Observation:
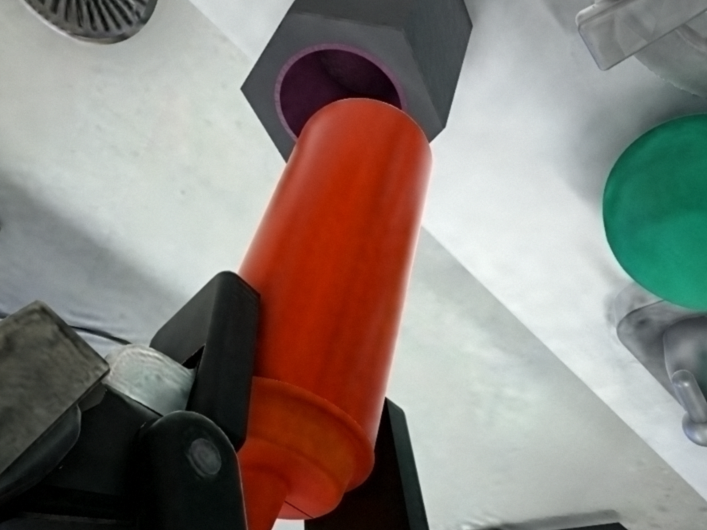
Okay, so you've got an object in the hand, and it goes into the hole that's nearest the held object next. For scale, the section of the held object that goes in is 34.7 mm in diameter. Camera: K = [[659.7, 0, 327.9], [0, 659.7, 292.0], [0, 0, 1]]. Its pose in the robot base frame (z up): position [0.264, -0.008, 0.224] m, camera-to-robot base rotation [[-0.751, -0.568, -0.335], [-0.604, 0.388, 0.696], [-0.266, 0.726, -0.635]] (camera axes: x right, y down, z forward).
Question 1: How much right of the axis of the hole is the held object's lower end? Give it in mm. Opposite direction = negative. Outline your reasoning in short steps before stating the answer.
Leading end at (364, 158), hole at (339, 108)
Gap along the axis ≈ 27.8 mm
Pushed straight in, it lands at (387, 99)
Its miss has a component of 40.3 px right
Scale that way ≈ 3.5 px/mm
Offset = 40.3 / 3.5 = 11.5 mm
So: 11.5
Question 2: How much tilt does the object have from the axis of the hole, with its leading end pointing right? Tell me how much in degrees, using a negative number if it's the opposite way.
-2
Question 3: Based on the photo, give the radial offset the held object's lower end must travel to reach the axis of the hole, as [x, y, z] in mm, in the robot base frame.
[7.4, 12.8, 0.0]
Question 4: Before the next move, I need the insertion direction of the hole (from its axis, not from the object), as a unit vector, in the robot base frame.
[0.00, 0.00, -1.00]
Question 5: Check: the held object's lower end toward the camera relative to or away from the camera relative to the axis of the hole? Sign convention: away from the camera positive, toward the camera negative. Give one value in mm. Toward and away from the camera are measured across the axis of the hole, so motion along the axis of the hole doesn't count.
-9.3
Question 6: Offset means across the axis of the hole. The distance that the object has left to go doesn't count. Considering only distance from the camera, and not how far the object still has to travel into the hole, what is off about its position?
It is too close to the camera
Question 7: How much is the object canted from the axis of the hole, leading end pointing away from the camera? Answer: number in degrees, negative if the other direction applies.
3
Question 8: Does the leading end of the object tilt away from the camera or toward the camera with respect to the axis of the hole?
Away
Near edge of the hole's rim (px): (360, 55)
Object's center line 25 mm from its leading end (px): (344, 220)
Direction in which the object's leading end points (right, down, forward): [0.22, -0.70, 0.68]
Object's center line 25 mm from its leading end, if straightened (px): (339, 223)
